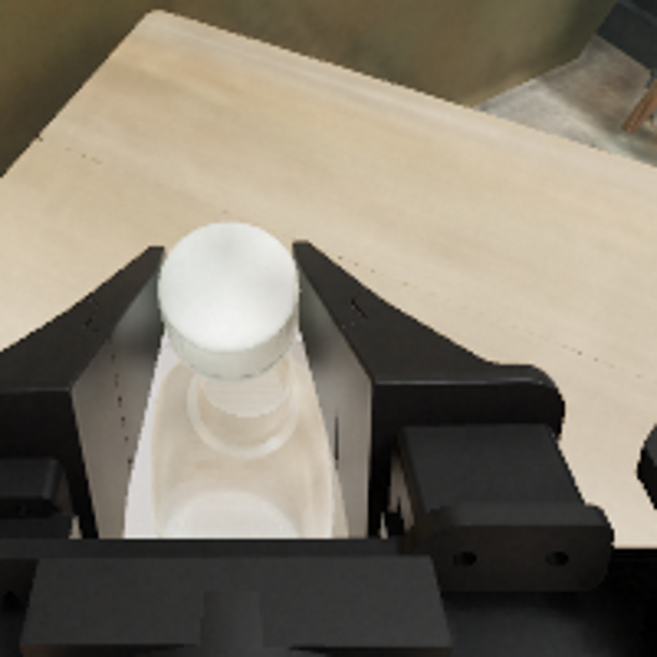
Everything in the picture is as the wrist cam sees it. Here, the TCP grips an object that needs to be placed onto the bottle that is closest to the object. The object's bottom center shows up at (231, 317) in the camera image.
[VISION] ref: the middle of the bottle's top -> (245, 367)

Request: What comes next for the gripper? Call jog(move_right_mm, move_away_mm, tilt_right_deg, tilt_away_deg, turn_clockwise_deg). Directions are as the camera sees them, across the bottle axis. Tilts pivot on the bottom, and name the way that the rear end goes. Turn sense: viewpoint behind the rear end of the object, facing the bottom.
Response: jog(4.2, -6.3, 3, 5, 0)
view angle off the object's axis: 24 degrees
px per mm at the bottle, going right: 4.0
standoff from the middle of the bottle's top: 13 mm
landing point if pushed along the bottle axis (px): (230, 342)
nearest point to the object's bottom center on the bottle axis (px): (247, 342)
